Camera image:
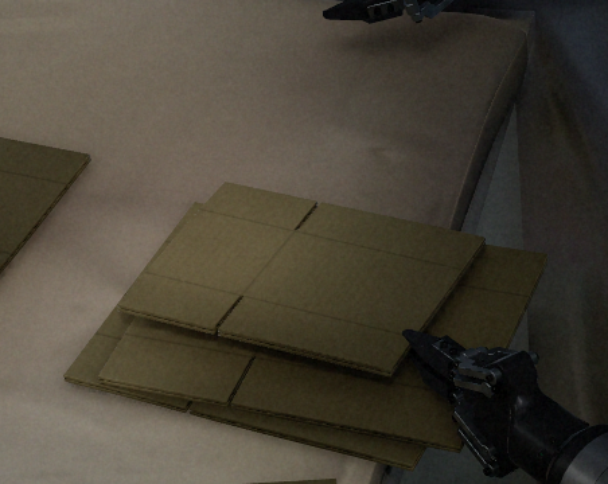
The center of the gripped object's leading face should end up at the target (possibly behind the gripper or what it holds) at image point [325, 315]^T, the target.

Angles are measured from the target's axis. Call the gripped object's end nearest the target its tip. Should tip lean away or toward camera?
away
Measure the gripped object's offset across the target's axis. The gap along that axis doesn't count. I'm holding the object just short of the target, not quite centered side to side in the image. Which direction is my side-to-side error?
Leftward.
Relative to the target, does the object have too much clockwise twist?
Yes.
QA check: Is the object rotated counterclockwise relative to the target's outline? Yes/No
No
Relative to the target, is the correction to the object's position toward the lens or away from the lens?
Toward the lens
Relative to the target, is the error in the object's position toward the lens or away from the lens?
Away from the lens
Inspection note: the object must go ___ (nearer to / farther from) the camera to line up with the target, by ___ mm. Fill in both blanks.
Nearer to, 14.0 mm
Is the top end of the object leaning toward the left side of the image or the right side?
Right side
